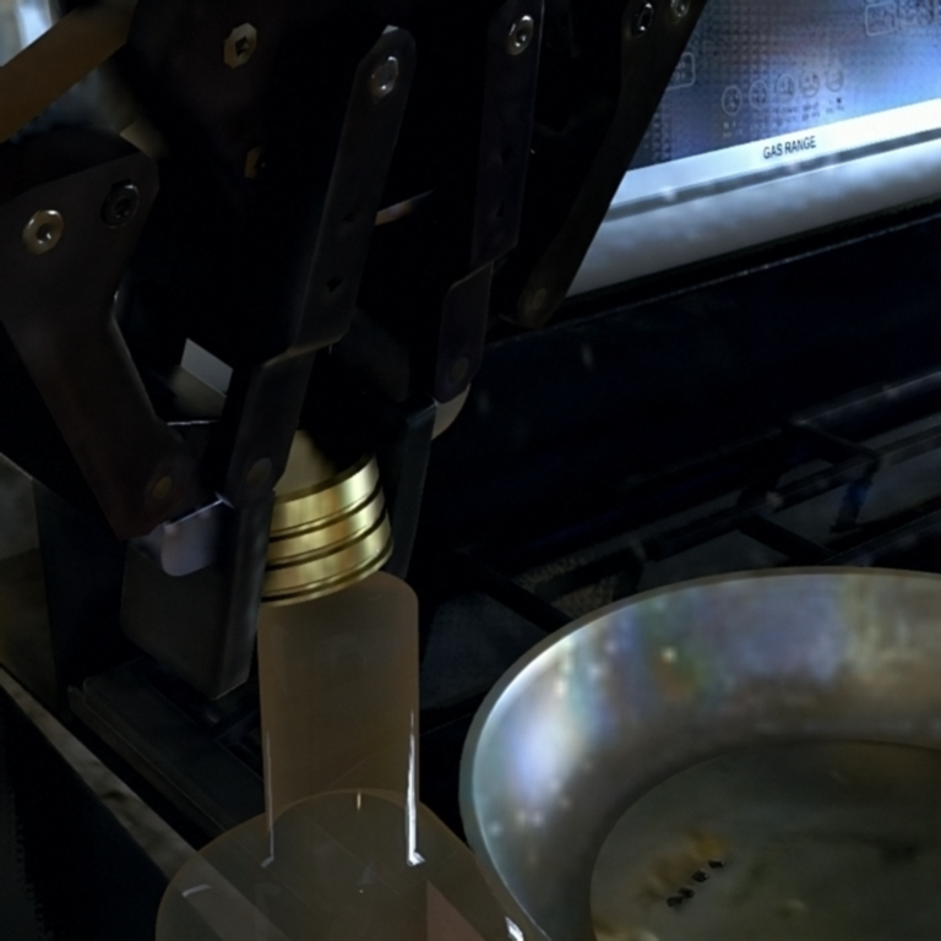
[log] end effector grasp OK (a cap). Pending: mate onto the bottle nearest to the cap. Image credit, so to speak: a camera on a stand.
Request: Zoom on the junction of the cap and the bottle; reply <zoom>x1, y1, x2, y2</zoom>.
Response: <zoom>140, 410, 530, 800</zoom>
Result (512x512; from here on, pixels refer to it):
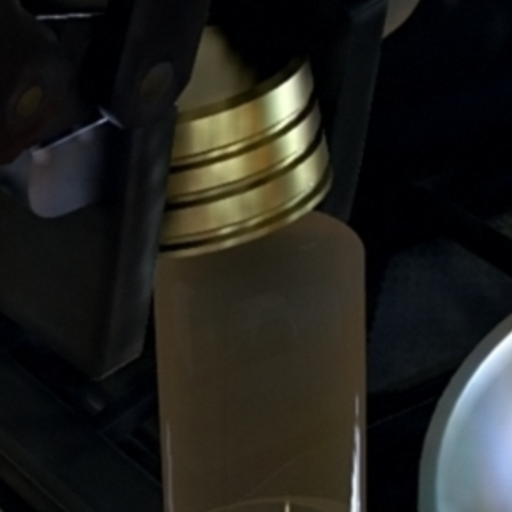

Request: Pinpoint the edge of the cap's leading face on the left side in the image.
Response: (72, 228)

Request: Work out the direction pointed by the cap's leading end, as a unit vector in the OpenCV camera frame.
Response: [0.18, 0.92, 0.34]

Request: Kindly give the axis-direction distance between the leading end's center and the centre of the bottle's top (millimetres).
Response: 5 mm

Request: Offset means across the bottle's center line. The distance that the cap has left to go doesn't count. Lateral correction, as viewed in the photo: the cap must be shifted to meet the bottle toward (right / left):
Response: Right

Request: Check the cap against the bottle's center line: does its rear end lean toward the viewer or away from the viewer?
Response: Away

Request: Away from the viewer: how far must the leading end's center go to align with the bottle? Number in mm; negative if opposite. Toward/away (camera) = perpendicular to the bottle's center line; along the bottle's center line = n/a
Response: -4

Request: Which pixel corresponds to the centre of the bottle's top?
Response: (259, 254)

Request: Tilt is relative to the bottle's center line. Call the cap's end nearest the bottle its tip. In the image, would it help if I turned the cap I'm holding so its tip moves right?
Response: No

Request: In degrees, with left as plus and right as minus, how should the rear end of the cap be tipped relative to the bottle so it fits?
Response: -10.0°

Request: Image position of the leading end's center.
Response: (203, 202)

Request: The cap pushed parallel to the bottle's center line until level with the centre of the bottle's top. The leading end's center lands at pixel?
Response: (204, 241)
